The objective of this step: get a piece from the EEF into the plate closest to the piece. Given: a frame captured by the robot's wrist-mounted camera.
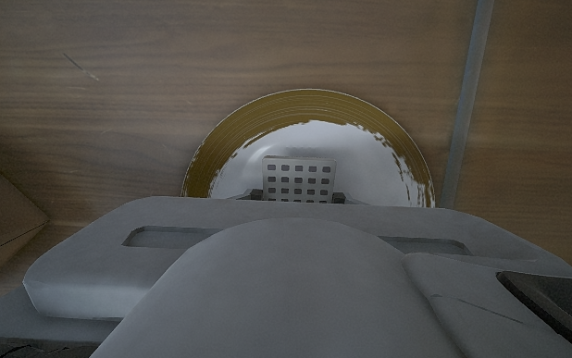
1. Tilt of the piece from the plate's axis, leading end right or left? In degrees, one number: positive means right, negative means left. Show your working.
Leading end at [297, 199]
10 mm back along its center line: [297, 205]
If it were straight, that would be at [297, 203]
The difference has a component of 0.5 px left
At about 1.19 px/mm, that's 0.5 / 1.19 = 0.4 mm
Its back end leans asin(0.4 / 10) = 2° that way, so its leading end points right
Answer: 2
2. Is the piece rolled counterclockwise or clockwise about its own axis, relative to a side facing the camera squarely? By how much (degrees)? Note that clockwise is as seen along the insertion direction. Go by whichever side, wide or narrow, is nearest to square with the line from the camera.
1 deg clockwise
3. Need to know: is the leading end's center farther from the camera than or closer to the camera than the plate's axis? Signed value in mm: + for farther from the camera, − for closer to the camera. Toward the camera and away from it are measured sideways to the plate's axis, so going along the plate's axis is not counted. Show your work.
Leading end at [297, 199], plate at [306, 224]
Gap along the axis ≈ 23.1 mm
Pushed straight in, it lands at [297, 193]
Its miss has a component of 32.0 px closer to the camera
Scale that way ≈ 0.94 px/mm
Offset = 32.0 / 0.94 = 34.0 mm
Answer: -34.0
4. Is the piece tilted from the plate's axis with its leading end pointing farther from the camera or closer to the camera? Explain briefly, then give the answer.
Leading end at [297, 199]
10 mm back along its center line: [297, 205]
If it were straight, that would be at [297, 203]
The difference has a component of 2.6 px farther from the camera
At about 1.14 px/mm, that's 2.6 / 1.14 = 2.3 mm
Its back end leans asin(2.3 / 10) = 13° that way, so its leading end points closer to the camera
Answer: Closer
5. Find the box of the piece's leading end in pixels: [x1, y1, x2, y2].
[264, 155, 334, 237]
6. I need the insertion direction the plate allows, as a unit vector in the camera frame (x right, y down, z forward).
[0.01, -0.21, 0.98]
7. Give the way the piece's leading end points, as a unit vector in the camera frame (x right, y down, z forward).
[0.03, -0.43, 0.90]
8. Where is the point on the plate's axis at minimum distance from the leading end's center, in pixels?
[307, 234]
